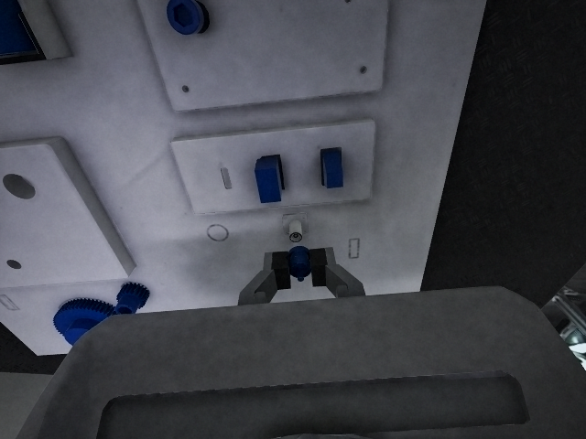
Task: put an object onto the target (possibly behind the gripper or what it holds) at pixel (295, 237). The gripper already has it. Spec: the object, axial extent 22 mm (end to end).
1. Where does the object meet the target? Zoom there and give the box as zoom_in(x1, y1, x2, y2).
zoom_in(240, 190, 340, 290)
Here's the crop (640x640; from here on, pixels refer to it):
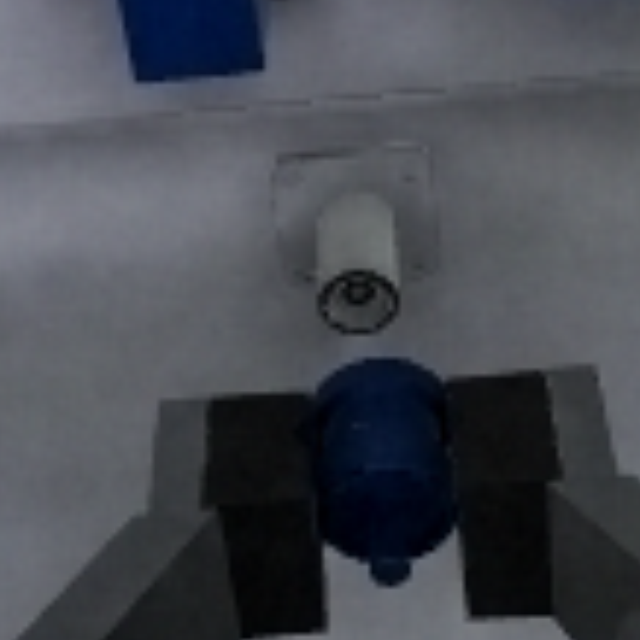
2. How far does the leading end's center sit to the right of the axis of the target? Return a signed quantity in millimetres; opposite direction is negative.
1.8
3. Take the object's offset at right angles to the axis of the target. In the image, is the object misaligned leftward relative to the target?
No
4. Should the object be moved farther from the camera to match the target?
No
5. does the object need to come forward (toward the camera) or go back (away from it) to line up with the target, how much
forward, 4.3 mm
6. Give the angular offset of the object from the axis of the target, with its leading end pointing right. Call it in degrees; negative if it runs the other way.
-1
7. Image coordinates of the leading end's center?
(380, 409)
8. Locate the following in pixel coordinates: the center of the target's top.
(359, 305)
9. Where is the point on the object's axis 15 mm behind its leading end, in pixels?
(387, 518)
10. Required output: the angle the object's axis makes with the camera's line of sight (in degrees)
43
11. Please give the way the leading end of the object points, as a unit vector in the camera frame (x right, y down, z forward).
[-0.02, -0.58, 0.81]
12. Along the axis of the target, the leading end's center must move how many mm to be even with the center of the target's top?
11.5 mm
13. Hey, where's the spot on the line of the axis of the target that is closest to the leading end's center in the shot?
(361, 377)
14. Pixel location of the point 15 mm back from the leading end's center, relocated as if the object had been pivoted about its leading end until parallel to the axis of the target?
(385, 515)
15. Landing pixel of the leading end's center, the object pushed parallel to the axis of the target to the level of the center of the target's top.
(377, 337)
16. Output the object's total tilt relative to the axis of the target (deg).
1
